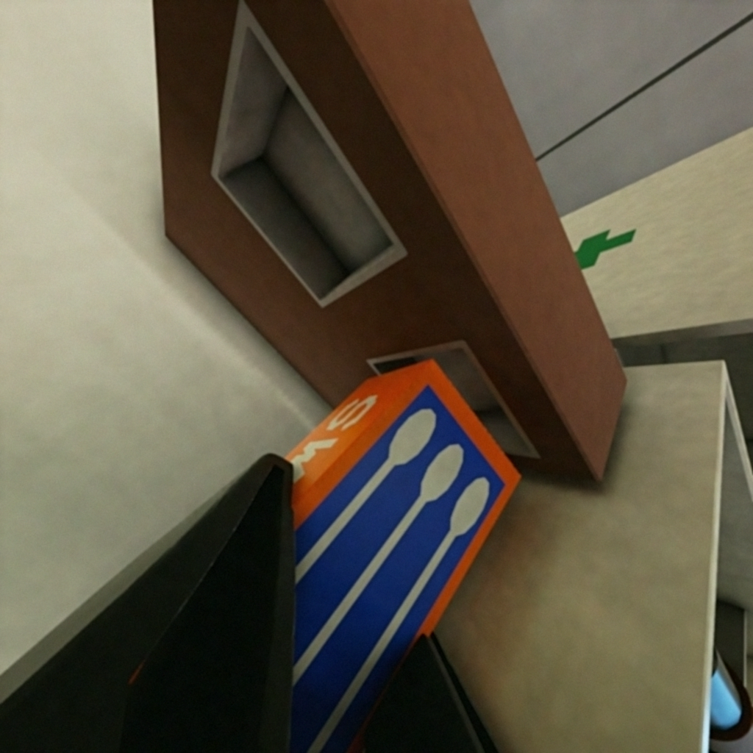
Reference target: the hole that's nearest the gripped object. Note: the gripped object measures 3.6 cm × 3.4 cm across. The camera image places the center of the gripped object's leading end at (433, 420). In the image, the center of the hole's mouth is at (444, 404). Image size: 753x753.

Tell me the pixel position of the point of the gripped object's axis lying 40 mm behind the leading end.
(328, 548)
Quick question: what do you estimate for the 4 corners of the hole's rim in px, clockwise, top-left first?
(372, 363), (461, 347), (532, 453), (434, 439)
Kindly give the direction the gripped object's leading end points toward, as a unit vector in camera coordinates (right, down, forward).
[0.65, -0.63, 0.42]
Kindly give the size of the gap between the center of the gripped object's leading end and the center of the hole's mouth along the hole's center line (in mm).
8 mm
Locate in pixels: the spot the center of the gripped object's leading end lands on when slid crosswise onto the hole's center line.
(431, 425)
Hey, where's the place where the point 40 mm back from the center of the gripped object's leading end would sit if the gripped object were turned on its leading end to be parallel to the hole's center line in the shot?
(344, 562)
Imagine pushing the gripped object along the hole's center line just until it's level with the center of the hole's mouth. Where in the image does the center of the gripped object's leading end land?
(447, 399)
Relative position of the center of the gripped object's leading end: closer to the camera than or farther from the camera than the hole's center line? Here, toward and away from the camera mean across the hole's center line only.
closer
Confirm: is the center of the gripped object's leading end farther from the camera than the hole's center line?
no
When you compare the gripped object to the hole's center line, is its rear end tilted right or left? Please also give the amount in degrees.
left, 6.5°
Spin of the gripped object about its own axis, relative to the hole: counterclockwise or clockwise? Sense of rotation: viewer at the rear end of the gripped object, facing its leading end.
counterclockwise
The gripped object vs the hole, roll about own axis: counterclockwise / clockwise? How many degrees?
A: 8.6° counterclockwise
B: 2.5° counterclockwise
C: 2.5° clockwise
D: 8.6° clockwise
A
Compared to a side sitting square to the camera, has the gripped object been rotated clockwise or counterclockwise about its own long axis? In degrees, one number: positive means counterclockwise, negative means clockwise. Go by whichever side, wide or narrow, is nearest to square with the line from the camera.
-27.1
